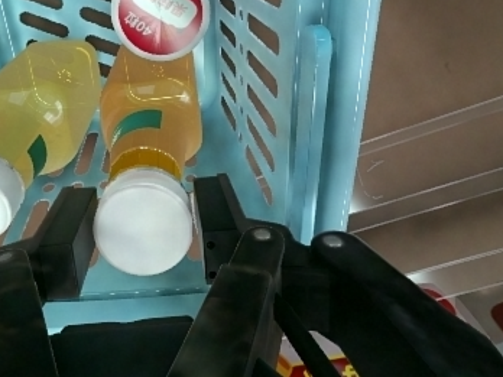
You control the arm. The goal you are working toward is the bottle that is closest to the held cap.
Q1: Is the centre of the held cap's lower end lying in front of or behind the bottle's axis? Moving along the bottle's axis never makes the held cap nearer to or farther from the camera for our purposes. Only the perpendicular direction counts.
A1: Behind
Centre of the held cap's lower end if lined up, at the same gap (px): (142, 207)
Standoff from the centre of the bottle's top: 7.4 mm
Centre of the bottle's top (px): (143, 195)
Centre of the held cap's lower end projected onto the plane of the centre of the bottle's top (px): (146, 199)
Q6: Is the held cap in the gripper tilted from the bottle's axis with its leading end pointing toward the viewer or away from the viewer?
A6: Away
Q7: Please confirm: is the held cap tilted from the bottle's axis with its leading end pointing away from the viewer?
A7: Yes
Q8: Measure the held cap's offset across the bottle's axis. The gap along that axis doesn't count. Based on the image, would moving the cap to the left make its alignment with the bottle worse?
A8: No
